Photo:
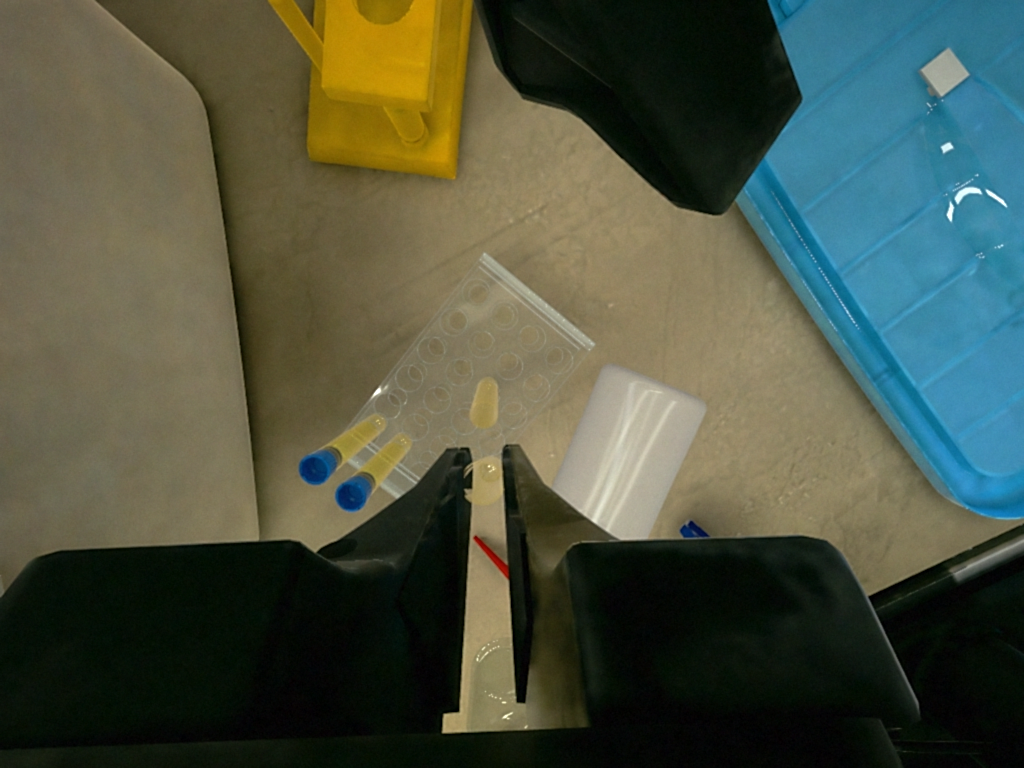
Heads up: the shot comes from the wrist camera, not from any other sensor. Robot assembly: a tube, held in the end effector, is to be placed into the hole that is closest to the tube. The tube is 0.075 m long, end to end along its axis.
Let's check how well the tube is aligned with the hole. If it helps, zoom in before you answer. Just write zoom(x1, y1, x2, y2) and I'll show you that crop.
zoom(380, 370, 570, 560)
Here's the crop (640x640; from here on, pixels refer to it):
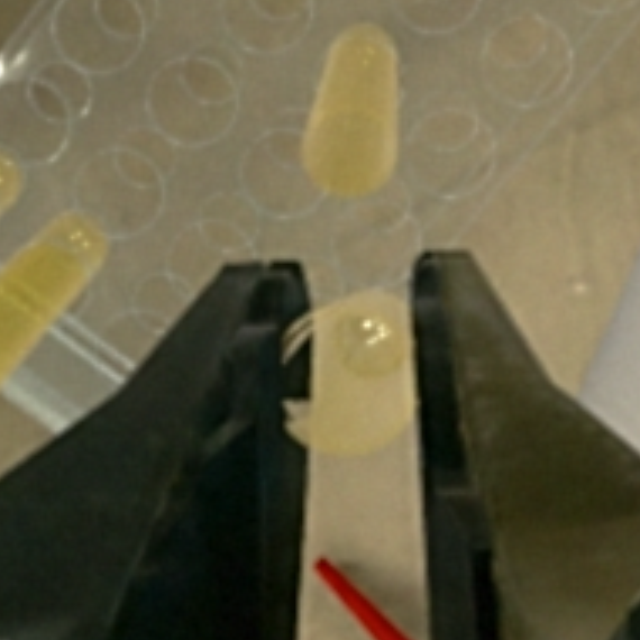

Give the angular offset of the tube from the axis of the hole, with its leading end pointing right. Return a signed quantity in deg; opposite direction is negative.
2

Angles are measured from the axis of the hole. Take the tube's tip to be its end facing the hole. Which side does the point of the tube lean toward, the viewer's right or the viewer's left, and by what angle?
The viewer's right, 2°

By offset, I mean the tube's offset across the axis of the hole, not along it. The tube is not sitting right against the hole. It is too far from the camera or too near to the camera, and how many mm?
Too near to the camera, by 2.5 mm.

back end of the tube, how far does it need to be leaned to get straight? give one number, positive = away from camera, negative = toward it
+16°

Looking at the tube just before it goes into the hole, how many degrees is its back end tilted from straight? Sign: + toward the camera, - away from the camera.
+16°

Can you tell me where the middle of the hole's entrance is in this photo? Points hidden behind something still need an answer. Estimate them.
(376, 244)

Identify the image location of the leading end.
(373, 335)

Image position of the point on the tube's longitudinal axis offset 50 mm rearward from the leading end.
(358, 360)

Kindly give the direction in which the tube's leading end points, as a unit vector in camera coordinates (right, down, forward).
[-0.01, 0.13, 0.99]

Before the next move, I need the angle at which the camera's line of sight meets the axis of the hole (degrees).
16°

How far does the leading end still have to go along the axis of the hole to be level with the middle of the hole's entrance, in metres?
0.0509 m

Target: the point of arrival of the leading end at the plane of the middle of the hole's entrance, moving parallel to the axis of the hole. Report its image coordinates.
(379, 229)

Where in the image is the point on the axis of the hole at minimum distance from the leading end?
(369, 353)
